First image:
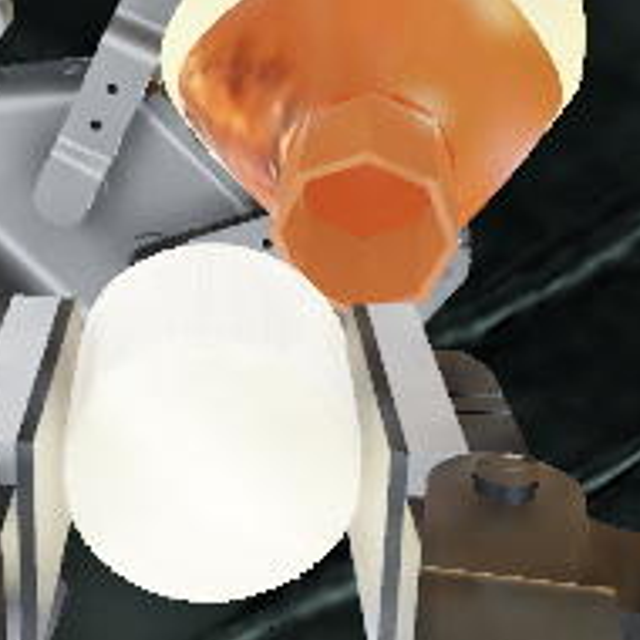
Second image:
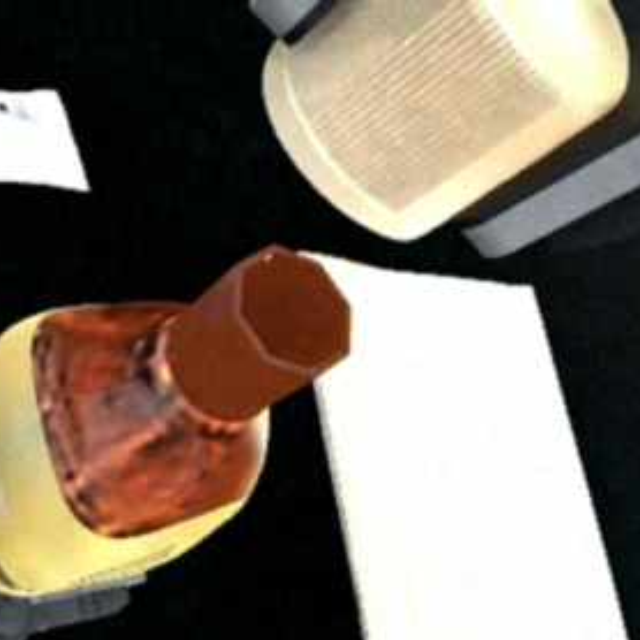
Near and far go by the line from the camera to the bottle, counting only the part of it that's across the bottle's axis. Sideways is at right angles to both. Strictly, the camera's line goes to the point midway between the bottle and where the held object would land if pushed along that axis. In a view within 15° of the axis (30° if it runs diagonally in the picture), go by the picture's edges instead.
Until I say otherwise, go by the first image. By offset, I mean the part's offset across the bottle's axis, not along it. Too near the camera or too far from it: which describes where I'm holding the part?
Too far from it.
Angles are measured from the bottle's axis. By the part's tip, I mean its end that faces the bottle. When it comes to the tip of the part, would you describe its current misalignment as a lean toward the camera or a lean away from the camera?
Away
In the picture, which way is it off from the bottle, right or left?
left
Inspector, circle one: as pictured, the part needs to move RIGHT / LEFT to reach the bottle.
Right
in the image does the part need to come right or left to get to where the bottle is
right
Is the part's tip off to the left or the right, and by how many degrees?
The left, 6°
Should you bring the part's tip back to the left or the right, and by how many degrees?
The right, 6°
